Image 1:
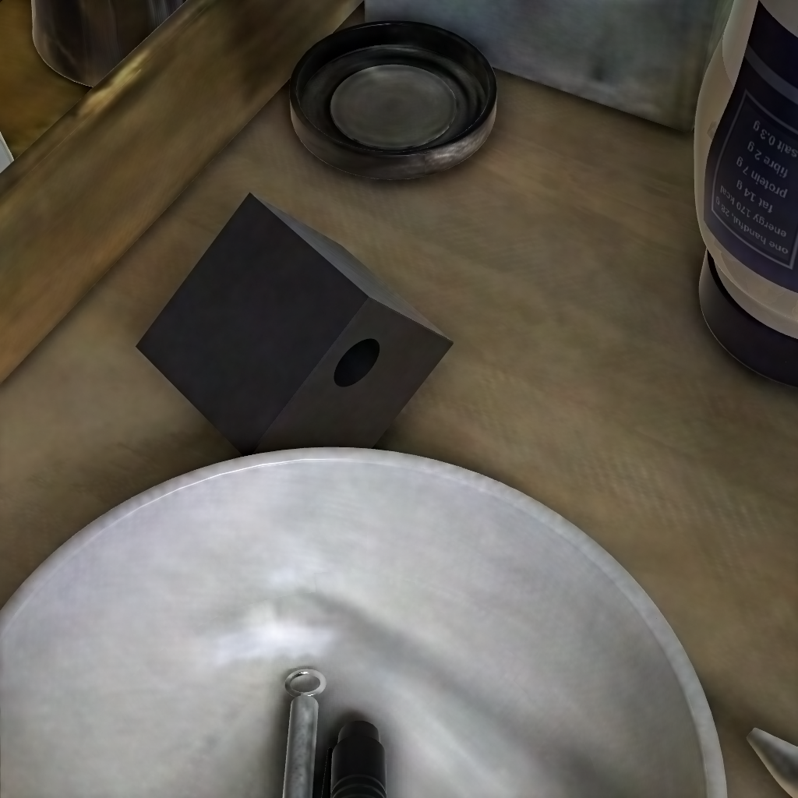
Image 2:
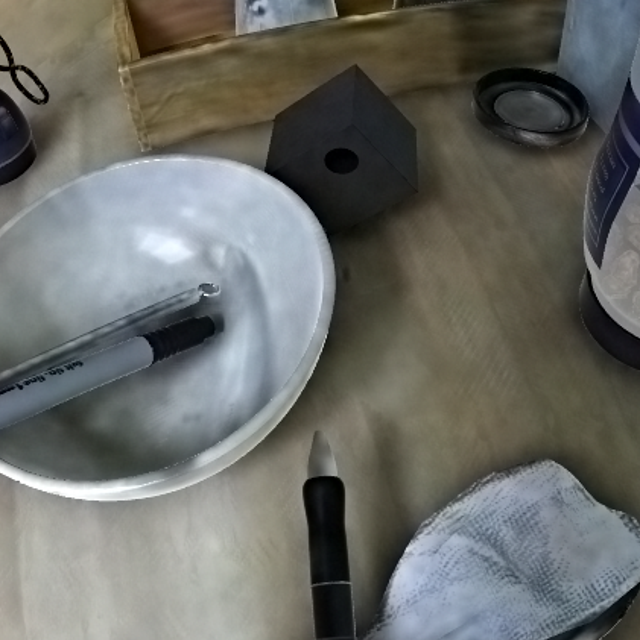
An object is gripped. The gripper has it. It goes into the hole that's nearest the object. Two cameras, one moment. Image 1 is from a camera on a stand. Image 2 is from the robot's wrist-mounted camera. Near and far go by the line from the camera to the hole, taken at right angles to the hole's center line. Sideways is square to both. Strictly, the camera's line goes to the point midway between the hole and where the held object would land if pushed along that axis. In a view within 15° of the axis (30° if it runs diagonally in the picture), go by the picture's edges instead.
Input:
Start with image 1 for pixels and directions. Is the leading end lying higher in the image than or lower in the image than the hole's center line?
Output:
Lower
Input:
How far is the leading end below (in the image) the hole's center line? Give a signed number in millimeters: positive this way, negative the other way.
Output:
+1.5
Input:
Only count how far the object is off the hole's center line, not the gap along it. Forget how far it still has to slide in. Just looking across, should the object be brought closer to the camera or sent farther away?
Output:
closer
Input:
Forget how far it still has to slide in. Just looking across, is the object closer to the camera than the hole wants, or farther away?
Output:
farther away
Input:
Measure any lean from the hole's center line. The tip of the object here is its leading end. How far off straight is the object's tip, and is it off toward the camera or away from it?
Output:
11°, toward the camera
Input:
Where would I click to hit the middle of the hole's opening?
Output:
[357, 362]
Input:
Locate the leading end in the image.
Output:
[750, 732]
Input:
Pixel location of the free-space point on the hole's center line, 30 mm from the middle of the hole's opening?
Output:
[445, 443]
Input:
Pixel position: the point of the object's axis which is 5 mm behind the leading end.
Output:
[771, 750]
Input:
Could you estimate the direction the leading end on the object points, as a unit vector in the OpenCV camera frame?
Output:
[-0.74, -0.61, 0.29]
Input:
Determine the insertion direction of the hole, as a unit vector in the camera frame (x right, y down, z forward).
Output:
[-0.65, -0.60, 0.47]
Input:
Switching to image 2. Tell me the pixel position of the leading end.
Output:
[319, 431]
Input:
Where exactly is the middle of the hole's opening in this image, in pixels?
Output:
[341, 161]
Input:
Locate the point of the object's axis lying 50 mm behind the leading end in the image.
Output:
[332, 602]
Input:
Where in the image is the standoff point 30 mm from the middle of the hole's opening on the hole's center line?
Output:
[337, 213]
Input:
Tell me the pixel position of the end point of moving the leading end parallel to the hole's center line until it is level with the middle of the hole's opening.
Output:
[340, 165]
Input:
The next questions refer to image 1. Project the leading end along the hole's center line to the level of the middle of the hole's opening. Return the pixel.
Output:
[355, 370]
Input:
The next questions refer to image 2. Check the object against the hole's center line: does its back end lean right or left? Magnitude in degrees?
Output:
Right, 8°
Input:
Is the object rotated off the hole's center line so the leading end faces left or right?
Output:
Left
